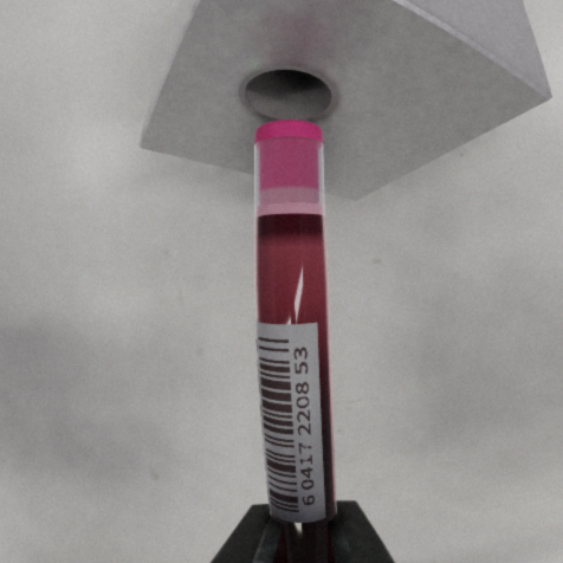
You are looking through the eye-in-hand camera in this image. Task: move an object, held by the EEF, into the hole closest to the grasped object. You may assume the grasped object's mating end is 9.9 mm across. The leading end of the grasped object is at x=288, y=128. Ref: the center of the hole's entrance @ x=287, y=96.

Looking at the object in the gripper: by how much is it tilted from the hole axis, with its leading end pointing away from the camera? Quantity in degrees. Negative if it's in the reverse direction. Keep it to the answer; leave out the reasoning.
-14
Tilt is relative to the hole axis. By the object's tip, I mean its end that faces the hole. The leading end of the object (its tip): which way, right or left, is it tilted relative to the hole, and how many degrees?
Left, 4°
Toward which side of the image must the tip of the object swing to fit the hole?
Right
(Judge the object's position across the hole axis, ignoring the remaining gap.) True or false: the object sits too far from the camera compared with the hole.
True
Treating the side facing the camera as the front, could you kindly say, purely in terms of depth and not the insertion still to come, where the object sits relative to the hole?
Behind it
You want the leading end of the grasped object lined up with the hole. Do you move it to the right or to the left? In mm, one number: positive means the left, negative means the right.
0.5
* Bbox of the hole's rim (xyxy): [244, 69, 331, 119]
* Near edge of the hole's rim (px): x=290, y=69
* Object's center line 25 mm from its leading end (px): x=292, y=304
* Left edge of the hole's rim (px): x=244, y=94
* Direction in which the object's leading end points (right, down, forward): [-0.03, -1.00, 0.07]
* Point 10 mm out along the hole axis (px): x=282, y=160
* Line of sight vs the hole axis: 55°
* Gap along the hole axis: 2.6 mm
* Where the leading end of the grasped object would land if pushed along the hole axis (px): x=289, y=113
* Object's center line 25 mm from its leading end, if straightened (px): x=278, y=303
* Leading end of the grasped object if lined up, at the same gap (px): x=286, y=112
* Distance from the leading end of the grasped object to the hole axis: 4.4 mm
